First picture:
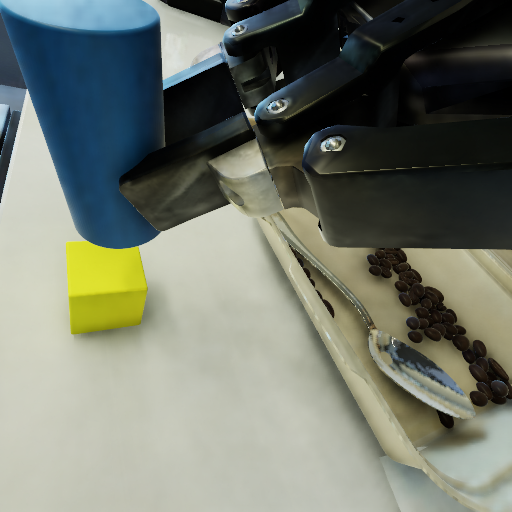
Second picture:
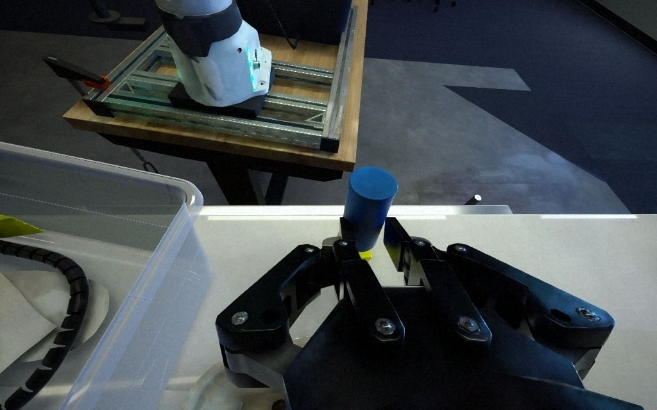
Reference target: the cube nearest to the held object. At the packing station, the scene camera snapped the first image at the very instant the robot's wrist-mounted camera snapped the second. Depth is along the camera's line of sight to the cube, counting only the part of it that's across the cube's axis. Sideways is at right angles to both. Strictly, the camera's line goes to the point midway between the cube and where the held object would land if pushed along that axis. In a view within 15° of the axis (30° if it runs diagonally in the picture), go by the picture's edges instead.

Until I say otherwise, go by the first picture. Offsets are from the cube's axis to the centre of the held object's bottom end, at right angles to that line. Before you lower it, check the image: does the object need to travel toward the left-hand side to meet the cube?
Yes

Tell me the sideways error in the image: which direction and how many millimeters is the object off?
Right, 4.3 mm

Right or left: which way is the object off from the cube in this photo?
It's off to the right.

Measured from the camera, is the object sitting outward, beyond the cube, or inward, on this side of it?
Inward

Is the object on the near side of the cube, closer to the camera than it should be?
Yes

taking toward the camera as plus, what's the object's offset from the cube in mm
+3.0 mm

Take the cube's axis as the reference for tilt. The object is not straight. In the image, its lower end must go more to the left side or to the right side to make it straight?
left

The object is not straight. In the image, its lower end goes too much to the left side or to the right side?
right

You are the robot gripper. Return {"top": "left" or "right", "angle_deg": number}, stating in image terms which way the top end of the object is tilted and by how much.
{"top": "left", "angle_deg": 10}

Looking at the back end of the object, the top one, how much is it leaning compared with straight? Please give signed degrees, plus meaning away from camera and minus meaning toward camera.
-2°
